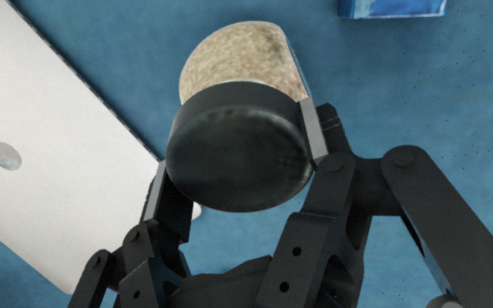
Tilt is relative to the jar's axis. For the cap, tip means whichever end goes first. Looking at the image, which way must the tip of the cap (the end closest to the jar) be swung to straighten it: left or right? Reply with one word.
right

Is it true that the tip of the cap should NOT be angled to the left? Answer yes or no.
yes

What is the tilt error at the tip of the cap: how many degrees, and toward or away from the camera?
15° toward the camera

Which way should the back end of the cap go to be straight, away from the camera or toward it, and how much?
Toward the camera, 15 degrees.
